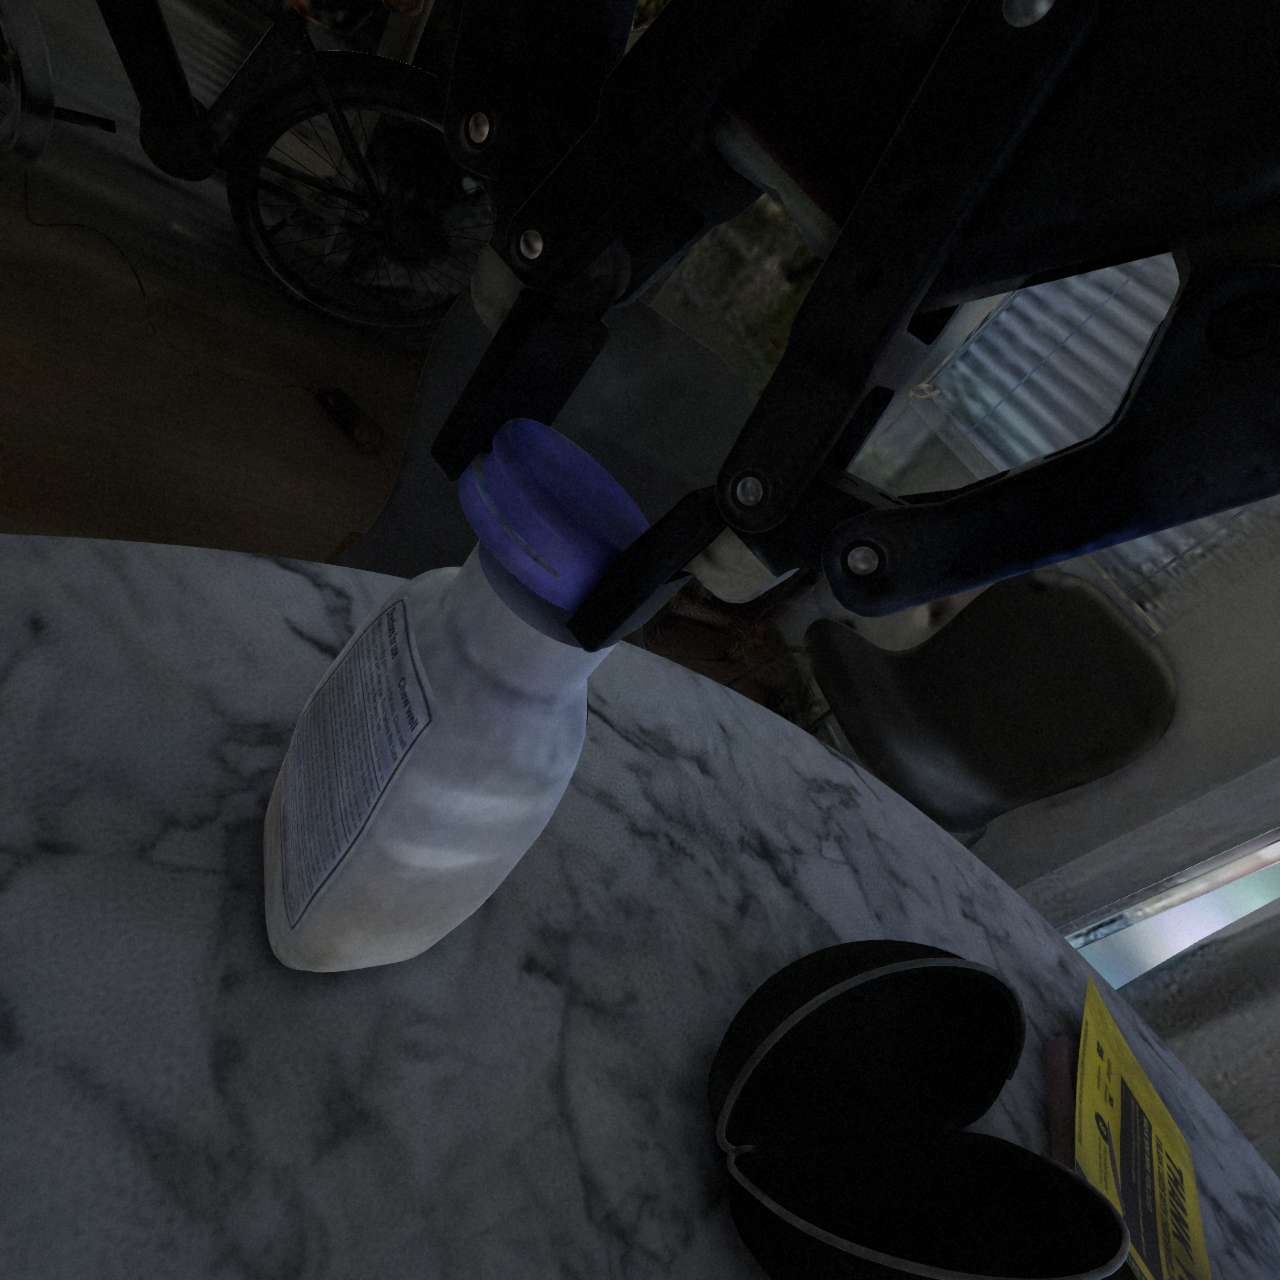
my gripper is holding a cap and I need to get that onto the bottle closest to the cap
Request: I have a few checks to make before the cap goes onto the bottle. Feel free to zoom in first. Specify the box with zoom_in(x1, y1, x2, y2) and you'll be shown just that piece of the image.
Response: zoom_in(330, 380, 680, 730)
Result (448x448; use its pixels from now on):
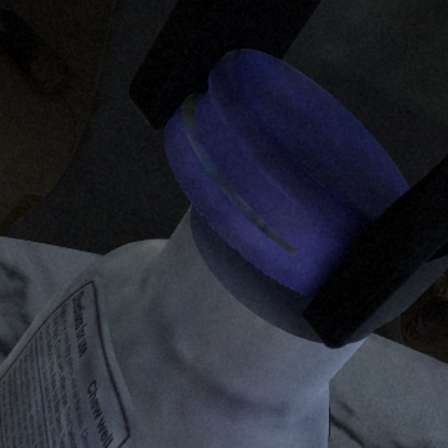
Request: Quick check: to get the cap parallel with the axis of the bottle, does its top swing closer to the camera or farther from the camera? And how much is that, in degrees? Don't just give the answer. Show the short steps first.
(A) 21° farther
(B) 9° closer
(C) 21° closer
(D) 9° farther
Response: If it were straight, the cap would be seen about 59° from end-on
It's seen about 68° from end-on
Its top leans 68 - 59 = 9° farther from the camera, so its bottom points closer to the camera
Final answer: B
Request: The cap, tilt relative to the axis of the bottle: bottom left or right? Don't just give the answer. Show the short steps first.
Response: Bottom at (268, 207)
10 mm back along its center line: (310, 162)
If it were straight, that would be at (301, 160)
The difference has a component of 8.0 px right
At about 6.77 px/mm, that's 8.0 / 6.77 = 1.2 mm
Its top leans asin(1.2 / 10) = 7° that way, so its bottom points left
Final answer: Left
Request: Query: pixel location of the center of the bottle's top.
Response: (290, 257)
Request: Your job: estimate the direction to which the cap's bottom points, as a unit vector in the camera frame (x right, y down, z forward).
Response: [-0.68, 0.62, 0.38]
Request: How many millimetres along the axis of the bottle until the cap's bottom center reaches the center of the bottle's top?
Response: 4.5 mm
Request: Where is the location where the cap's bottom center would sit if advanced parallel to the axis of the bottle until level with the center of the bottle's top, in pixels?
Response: (254, 227)
